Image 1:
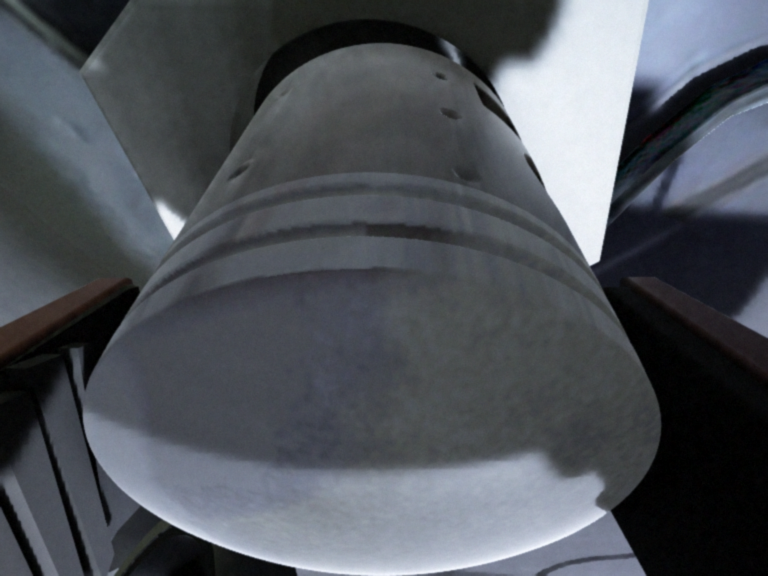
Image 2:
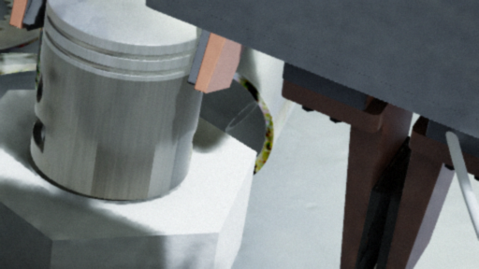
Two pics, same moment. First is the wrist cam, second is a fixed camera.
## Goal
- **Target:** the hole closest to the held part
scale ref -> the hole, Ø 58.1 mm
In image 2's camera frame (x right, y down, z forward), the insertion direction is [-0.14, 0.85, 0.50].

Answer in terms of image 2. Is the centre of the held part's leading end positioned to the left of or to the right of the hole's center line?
right

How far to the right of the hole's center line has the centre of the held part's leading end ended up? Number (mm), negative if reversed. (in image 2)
1.1

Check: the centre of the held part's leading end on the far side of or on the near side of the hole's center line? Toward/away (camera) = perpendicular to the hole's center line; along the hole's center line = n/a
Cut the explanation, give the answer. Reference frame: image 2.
near side

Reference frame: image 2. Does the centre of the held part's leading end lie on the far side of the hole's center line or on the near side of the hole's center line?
near side

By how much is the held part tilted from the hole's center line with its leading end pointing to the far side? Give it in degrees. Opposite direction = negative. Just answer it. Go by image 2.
0

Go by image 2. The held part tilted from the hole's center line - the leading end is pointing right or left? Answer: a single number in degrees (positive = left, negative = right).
1

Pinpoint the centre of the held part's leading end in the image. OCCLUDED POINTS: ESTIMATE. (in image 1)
(382, 195)

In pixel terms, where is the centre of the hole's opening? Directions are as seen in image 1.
(371, 179)

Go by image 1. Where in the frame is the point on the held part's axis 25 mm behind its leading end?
(379, 271)

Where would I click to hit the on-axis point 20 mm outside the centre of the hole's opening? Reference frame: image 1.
(364, 234)

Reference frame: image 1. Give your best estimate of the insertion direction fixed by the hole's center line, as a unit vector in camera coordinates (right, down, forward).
[0.04, -0.66, 0.75]

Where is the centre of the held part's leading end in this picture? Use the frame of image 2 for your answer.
(110, 155)

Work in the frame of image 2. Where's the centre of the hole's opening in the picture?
(107, 155)

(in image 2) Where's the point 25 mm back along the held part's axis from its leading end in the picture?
(119, 94)

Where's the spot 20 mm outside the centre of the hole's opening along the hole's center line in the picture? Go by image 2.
(113, 107)

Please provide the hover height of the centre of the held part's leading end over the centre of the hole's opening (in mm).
2.3

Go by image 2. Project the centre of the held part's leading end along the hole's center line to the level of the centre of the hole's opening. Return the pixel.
(110, 160)

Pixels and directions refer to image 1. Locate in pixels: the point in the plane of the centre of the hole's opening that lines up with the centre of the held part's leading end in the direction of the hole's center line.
(382, 190)

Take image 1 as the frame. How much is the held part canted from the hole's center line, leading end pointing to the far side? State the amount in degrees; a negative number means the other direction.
0
